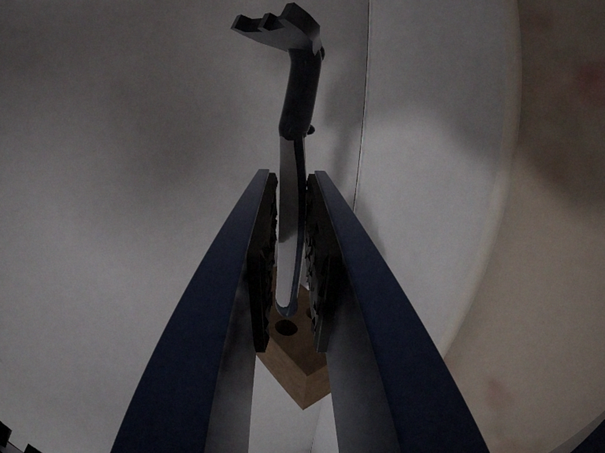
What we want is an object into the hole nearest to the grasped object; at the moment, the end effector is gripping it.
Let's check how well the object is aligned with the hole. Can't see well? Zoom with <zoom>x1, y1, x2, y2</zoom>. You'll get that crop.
<zoom>220, 230, 340, 350</zoom>
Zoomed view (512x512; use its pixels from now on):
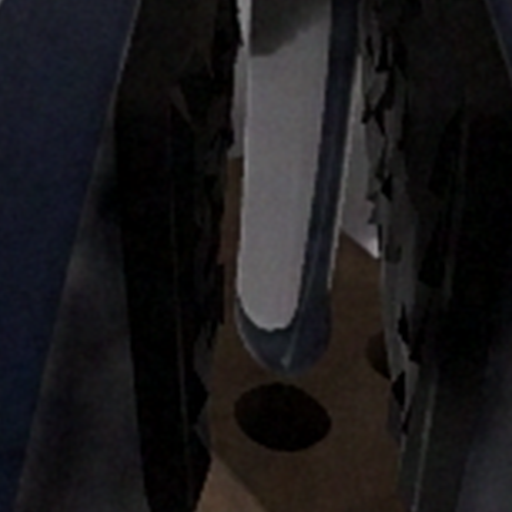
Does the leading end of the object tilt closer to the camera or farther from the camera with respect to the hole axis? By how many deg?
farther, 15 degrees
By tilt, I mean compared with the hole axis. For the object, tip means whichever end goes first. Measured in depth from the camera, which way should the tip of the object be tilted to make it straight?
Toward the camera
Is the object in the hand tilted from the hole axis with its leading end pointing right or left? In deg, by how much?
0 degrees
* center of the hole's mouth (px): [281, 416]
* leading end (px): [283, 347]
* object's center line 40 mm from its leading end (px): [293, 73]
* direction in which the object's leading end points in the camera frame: [-0.06, 0.79, 0.60]
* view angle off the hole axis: 45 degrees
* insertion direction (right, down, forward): [-0.05, 0.92, 0.38]
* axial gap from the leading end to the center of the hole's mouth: 10.7 mm
